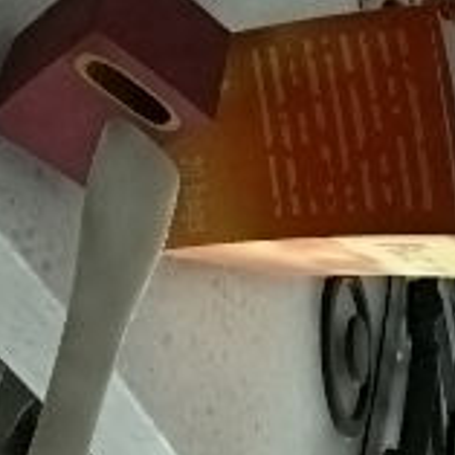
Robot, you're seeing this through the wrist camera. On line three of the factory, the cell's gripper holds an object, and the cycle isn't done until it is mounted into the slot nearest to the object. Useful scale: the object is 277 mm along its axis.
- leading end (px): (145, 144)
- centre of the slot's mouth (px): (128, 93)
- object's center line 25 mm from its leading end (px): (129, 205)
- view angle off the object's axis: 33 deg
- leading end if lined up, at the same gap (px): (121, 117)
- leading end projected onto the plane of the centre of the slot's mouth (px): (151, 120)
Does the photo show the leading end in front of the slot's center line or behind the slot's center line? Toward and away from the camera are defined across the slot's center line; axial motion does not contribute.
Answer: behind
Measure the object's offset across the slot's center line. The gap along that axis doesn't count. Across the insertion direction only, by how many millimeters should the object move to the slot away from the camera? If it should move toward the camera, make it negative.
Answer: -7.0 mm
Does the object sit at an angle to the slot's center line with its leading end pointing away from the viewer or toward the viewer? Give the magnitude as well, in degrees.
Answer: 14 deg away
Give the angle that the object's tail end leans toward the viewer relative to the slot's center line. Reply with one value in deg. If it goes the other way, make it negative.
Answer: 14
